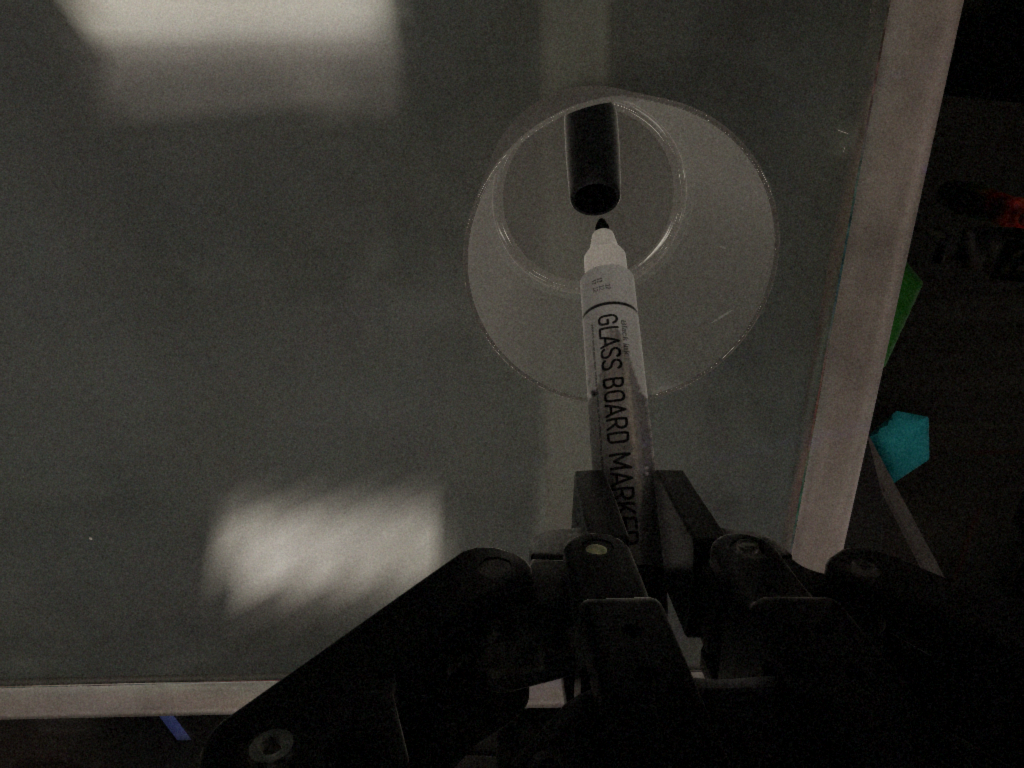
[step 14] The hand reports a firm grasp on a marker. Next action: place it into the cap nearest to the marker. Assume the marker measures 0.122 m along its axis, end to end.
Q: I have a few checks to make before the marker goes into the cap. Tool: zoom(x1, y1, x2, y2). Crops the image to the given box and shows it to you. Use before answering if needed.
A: zoom(510, 140, 660, 290)
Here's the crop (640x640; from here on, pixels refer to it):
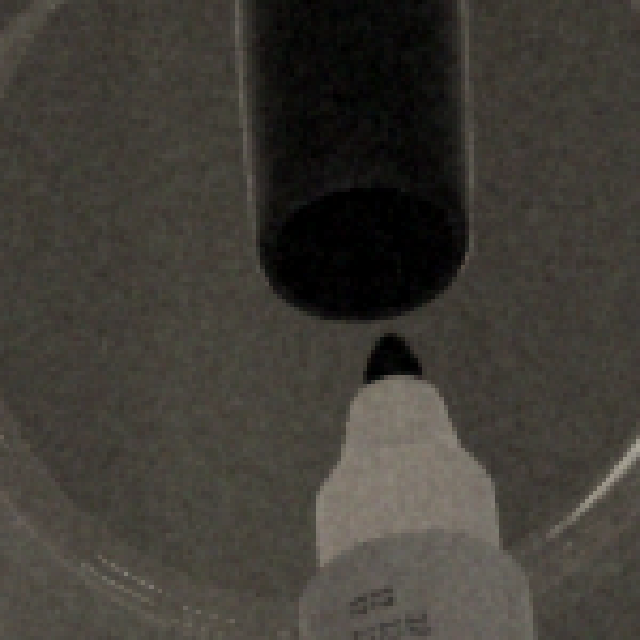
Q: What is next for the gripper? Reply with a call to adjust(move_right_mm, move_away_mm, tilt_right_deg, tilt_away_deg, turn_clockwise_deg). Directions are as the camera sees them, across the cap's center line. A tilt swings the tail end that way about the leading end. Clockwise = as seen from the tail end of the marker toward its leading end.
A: adjust(-1.5, 0.6, -1, 1, 0)
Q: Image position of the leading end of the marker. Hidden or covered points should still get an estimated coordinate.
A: (389, 338)
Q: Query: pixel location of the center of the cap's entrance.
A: (363, 251)
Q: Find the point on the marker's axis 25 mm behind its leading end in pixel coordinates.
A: (414, 613)
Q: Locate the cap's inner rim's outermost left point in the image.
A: (273, 260)
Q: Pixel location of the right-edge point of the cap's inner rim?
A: (455, 242)
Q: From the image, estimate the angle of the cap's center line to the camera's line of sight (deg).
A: 47°
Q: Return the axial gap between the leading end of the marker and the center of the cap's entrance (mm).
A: 9.1 mm
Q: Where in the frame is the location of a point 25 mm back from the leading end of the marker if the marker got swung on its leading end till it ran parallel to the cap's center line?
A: (407, 619)
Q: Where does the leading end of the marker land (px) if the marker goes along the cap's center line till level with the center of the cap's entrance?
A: (383, 244)
